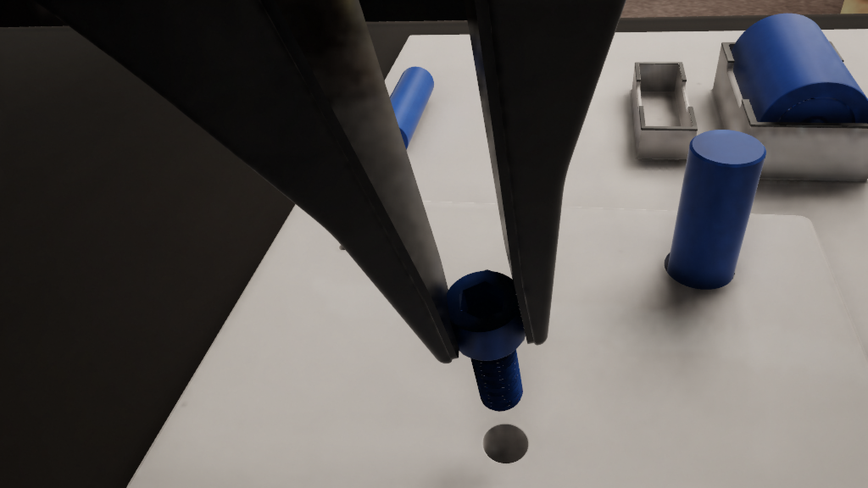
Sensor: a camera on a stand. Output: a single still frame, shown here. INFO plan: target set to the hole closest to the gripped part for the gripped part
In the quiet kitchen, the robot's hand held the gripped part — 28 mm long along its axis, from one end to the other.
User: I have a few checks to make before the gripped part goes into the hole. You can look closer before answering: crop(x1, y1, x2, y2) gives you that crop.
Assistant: crop(360, 198, 650, 488)
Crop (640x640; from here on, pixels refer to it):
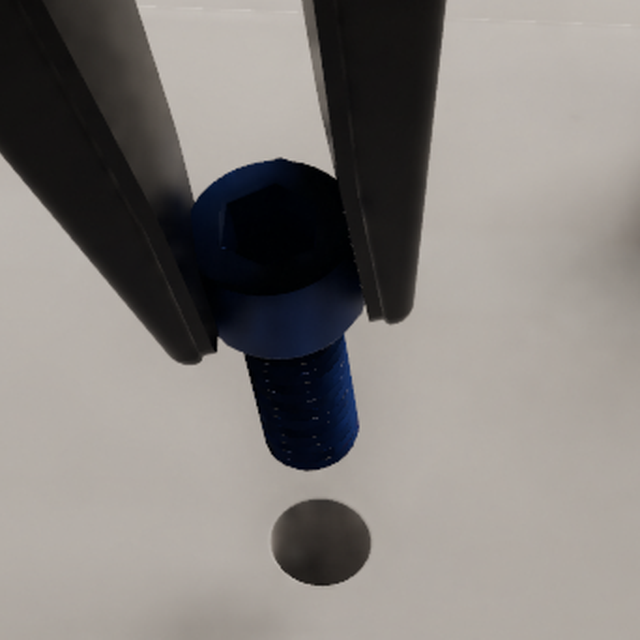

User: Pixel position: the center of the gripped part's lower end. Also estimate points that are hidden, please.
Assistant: (311, 431)

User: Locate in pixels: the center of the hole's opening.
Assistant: (320, 540)

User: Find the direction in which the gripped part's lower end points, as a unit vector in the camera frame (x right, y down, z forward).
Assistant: [0.18, 0.69, 0.71]

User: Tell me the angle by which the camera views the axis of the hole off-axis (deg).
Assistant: 34 degrees

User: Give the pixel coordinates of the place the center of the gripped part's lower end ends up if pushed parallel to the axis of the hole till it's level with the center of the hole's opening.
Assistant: (316, 540)

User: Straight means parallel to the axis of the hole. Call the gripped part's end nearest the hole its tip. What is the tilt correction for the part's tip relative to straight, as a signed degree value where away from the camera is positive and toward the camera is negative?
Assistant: -7°

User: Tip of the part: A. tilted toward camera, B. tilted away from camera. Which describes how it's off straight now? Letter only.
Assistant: B

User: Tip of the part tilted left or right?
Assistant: Right

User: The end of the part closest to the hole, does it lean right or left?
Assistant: It leans right.
